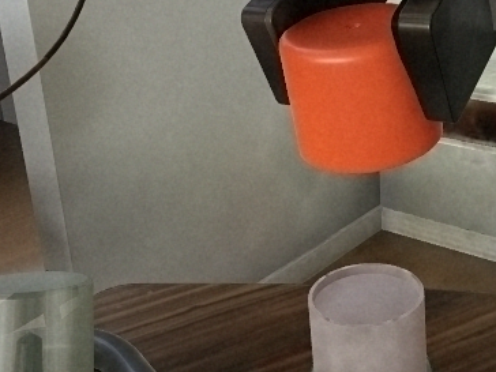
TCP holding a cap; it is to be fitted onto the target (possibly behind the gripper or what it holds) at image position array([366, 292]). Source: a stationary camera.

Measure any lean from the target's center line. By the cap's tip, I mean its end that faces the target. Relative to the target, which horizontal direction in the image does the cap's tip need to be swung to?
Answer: Left

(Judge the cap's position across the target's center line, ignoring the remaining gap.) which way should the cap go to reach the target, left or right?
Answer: left

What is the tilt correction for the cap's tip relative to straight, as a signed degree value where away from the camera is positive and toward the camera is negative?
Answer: -7°

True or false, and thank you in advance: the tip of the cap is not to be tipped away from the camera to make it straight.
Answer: True

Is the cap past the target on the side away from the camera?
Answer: No

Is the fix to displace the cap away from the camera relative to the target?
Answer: Yes
